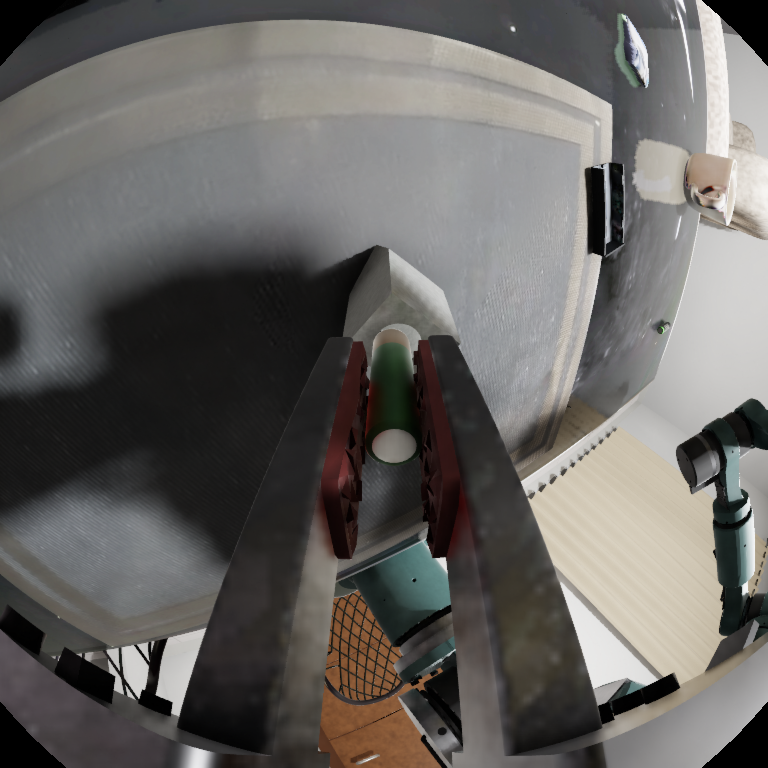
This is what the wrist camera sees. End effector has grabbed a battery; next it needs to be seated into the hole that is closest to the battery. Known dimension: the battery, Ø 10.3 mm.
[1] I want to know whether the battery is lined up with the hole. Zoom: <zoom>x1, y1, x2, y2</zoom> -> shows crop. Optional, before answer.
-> <zoom>310, 240, 500, 430</zoom>
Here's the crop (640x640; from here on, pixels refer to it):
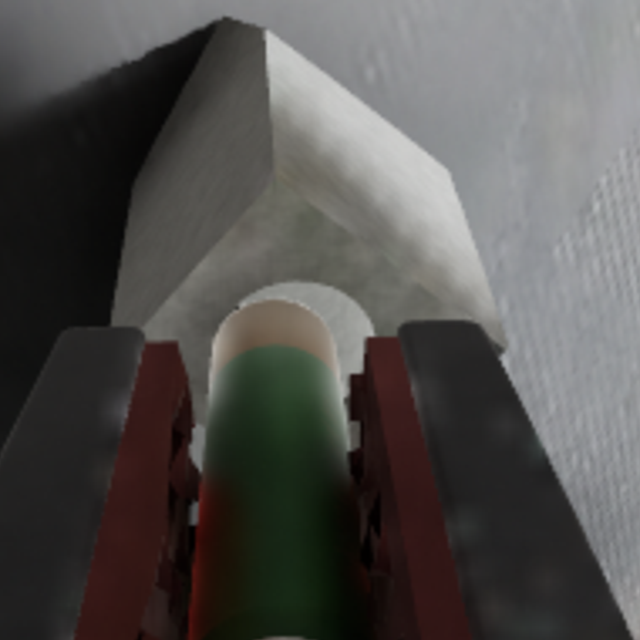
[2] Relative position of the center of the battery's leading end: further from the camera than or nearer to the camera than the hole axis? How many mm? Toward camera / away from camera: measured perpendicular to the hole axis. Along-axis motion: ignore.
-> 3.8 mm nearer
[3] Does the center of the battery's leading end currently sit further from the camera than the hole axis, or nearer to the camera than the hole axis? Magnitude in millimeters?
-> 3.8 mm nearer
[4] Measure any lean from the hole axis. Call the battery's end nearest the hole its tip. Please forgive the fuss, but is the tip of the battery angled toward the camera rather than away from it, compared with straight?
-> No
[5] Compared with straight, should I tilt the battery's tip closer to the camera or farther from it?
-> Closer to the camera.
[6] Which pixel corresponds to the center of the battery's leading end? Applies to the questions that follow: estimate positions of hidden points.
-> (273, 348)
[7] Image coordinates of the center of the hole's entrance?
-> (296, 349)
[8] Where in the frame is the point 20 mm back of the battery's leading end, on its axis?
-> (277, 464)
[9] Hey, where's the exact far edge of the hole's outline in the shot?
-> (300, 412)
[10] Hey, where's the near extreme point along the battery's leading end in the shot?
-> (270, 293)
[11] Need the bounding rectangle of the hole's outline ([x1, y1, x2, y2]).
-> [217, 281, 374, 412]
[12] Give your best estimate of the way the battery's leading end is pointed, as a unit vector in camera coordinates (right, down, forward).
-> [0.01, -0.50, 0.86]
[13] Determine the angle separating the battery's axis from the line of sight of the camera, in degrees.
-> 23
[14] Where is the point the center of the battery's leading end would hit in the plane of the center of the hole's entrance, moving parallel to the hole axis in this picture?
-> (272, 315)
